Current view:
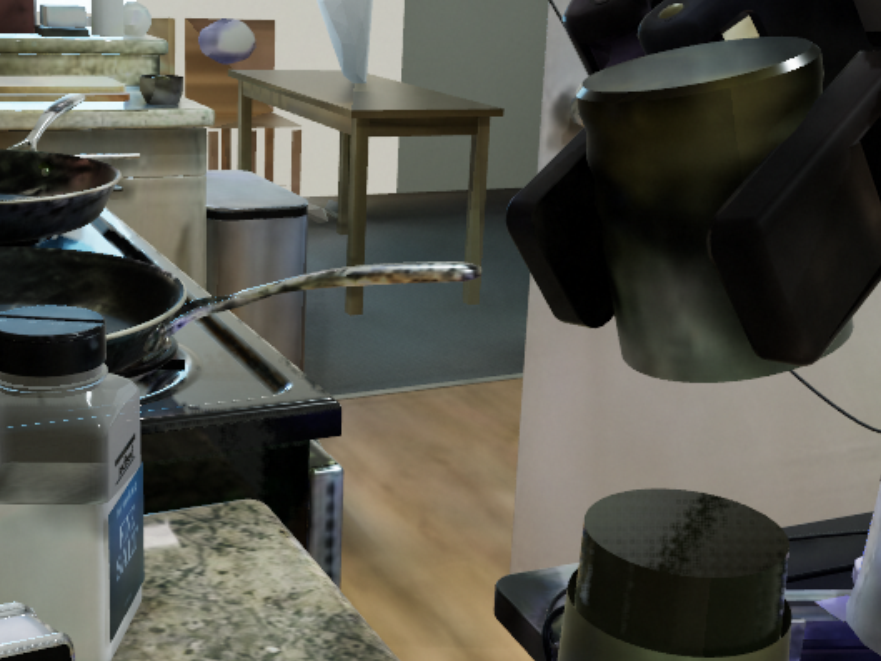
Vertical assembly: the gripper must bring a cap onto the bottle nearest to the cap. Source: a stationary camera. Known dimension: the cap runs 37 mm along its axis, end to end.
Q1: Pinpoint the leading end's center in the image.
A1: [734, 335]
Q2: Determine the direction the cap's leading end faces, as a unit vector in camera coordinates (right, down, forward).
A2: [0.20, 0.93, 0.29]
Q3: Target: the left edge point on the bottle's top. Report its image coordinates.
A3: [583, 515]
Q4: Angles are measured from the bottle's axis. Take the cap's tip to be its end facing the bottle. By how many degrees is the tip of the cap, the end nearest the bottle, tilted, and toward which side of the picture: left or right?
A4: 13° to the right
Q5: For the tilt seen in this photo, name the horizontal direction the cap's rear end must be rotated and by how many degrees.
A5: Right, 13°
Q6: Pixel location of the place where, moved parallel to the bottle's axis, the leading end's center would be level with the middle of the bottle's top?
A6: [715, 512]
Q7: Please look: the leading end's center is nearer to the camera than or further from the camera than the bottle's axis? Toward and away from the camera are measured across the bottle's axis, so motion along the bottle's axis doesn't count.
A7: Further
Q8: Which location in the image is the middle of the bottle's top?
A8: [685, 529]
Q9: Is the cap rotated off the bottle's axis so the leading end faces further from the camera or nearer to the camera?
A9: Further
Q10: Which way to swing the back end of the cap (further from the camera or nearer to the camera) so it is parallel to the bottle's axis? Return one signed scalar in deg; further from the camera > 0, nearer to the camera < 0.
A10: +6
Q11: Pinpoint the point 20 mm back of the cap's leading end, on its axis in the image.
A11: [713, 194]
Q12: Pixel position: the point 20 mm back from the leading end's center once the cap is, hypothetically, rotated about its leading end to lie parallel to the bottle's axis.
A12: [751, 189]
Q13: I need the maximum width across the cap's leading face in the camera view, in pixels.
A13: 233 px
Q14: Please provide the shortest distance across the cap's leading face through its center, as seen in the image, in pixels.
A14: 84 px
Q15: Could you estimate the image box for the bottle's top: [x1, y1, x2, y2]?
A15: [584, 488, 789, 577]
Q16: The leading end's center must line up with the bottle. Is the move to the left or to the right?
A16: Left
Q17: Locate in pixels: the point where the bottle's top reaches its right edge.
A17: [790, 544]
